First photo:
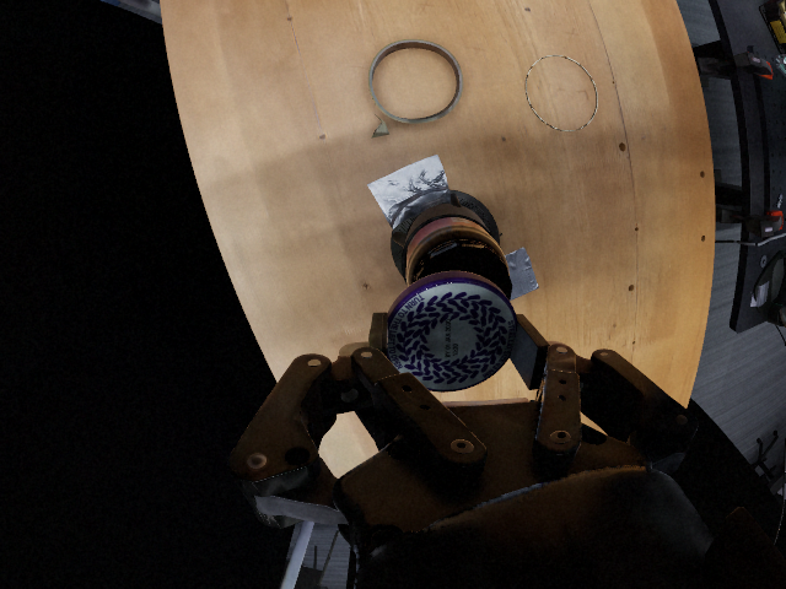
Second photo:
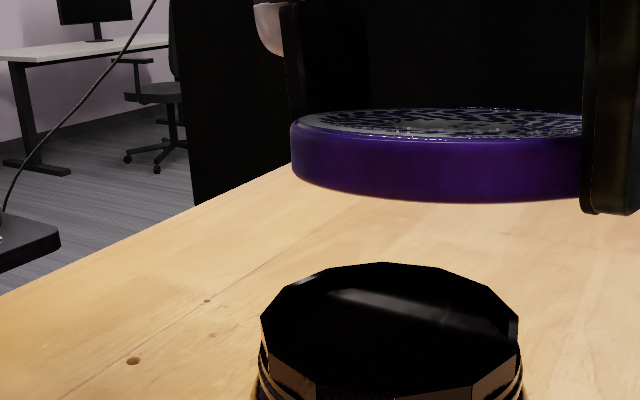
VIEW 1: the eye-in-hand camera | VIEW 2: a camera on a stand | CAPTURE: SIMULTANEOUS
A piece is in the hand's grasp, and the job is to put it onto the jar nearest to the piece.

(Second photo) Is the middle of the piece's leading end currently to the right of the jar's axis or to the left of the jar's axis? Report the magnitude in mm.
Right, 12.9 mm
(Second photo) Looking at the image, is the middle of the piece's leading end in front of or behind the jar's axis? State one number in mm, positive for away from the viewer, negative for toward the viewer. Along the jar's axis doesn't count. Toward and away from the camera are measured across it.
-2.7
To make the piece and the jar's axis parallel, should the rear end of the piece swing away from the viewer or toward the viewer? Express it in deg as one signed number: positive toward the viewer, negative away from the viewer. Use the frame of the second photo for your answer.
6
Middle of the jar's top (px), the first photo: x=464, y=294
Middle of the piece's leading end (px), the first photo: x=449, y=331
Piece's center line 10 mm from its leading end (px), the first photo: x=452, y=342
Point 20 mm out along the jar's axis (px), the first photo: x=469, y=308
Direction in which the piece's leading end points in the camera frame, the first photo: [-0.01, -0.45, 0.89]
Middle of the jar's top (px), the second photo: x=388, y=315
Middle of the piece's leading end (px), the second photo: x=451, y=168
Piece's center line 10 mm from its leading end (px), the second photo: x=453, y=119
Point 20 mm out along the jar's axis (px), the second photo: x=388, y=236
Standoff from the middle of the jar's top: 36.8 mm
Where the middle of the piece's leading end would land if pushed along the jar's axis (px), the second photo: x=445, y=324
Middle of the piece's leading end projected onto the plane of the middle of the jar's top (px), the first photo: x=443, y=302
